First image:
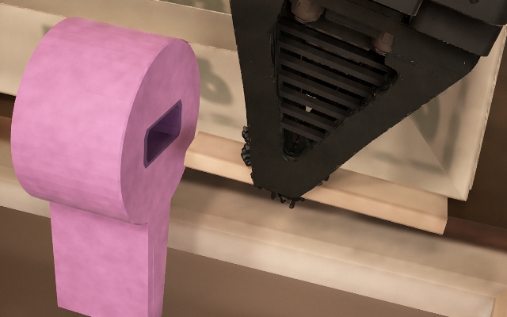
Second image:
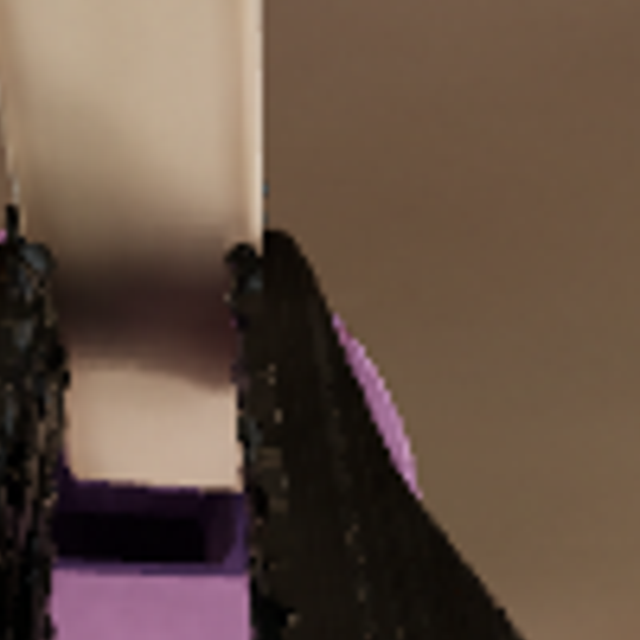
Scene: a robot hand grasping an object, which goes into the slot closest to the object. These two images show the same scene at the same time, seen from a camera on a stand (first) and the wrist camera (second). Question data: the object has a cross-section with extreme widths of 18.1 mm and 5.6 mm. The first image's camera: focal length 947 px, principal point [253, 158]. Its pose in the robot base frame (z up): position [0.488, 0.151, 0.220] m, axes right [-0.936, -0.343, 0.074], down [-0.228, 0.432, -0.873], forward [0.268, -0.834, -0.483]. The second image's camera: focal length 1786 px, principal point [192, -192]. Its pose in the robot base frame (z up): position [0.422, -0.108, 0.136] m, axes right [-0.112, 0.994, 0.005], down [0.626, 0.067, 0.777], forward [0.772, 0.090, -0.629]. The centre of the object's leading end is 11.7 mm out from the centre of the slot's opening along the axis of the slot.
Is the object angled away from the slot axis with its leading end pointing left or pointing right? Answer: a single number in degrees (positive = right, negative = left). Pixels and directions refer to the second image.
10

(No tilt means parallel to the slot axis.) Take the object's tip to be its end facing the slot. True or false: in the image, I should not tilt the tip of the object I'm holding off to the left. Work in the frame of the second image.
False

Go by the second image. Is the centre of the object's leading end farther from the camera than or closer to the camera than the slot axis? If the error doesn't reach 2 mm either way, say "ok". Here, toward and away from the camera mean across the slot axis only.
ok

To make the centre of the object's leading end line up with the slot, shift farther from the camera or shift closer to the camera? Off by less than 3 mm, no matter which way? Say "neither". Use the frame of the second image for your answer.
neither

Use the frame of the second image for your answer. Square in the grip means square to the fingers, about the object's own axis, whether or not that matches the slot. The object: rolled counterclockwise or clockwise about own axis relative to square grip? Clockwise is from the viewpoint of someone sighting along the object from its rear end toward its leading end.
clockwise

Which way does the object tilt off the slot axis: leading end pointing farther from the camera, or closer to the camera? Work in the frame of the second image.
closer

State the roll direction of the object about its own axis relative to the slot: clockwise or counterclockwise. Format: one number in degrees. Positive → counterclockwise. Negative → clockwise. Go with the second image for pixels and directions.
-5
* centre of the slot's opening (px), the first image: [163, 133]
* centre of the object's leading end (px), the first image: [191, 148]
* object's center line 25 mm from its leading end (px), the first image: [268, 168]
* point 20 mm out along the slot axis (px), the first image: [221, 147]
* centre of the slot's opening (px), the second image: [111, 499]
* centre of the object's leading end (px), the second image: [167, 454]
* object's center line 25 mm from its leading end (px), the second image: [153, 316]
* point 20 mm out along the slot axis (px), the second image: [128, 425]
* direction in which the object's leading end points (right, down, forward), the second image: [0.04, 0.71, 0.70]
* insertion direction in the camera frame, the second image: [-0.11, 0.63, 0.77]
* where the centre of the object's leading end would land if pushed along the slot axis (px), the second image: [155, 496]
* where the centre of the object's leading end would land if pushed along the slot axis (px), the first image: [157, 139]

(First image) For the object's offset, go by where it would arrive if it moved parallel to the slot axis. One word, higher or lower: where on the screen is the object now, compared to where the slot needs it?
lower

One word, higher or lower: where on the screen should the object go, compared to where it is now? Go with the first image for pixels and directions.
higher
